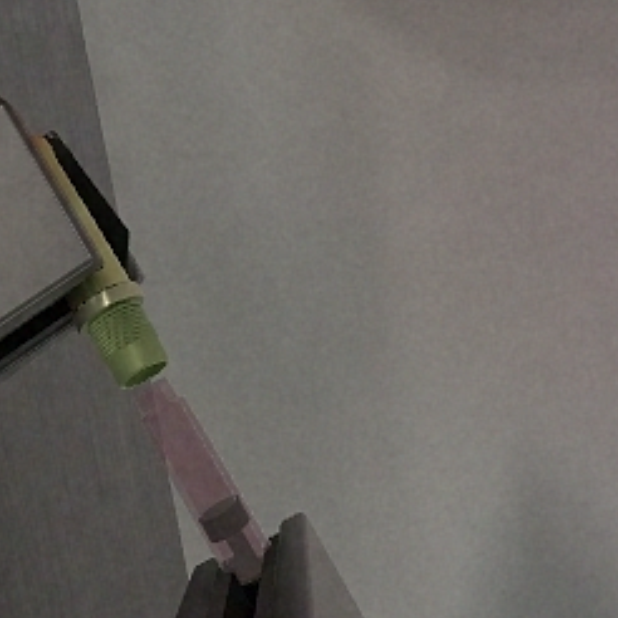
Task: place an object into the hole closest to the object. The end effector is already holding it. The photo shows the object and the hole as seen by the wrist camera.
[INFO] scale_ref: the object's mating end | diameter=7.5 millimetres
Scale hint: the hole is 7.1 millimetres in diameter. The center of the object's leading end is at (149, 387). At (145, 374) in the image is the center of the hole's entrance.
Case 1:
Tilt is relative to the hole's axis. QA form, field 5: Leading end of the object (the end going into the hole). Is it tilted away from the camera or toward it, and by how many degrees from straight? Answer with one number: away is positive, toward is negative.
-21°
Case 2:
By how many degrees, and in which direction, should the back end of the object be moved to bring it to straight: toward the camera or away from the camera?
21°, toward the camera
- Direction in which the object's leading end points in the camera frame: [-0.50, -0.87, 0.01]
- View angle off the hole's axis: 77°
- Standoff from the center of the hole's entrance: 3.1 mm
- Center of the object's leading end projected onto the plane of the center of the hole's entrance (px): (139, 368)
